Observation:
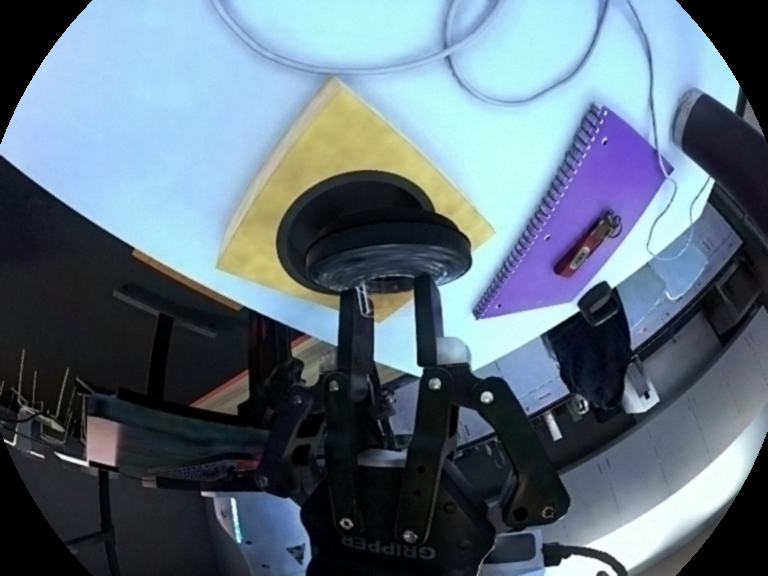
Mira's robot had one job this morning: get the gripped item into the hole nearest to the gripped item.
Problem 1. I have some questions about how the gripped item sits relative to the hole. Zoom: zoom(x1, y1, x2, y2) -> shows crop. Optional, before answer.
zoom(180, 0, 540, 360)
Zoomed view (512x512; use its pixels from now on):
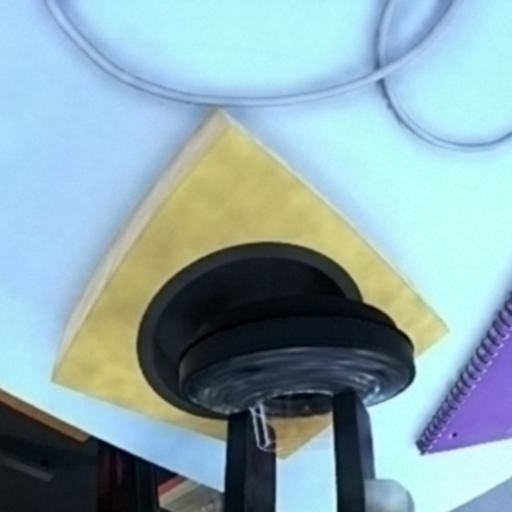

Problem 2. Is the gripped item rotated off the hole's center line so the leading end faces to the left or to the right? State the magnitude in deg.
14 degrees right

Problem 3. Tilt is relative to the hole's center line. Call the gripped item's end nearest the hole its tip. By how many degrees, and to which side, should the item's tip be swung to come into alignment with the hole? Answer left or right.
14 degrees, left

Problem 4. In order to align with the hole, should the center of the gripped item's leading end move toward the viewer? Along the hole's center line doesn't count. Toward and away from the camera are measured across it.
No

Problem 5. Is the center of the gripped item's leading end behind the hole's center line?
No

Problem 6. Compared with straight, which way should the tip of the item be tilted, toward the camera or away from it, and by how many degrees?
Away from the camera, 21°

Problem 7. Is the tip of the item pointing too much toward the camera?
Yes
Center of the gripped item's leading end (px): (295, 347)
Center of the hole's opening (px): (255, 347)
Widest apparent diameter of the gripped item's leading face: 205 px
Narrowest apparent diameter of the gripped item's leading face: 85 px
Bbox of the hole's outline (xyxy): [151, 257, 352, 412]
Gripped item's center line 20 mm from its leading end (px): (299, 404)
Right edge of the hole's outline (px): (352, 316)
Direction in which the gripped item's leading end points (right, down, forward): [-0.06, -0.97, 0.25]
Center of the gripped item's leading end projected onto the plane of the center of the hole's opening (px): (284, 319)
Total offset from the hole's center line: 16.2 mm
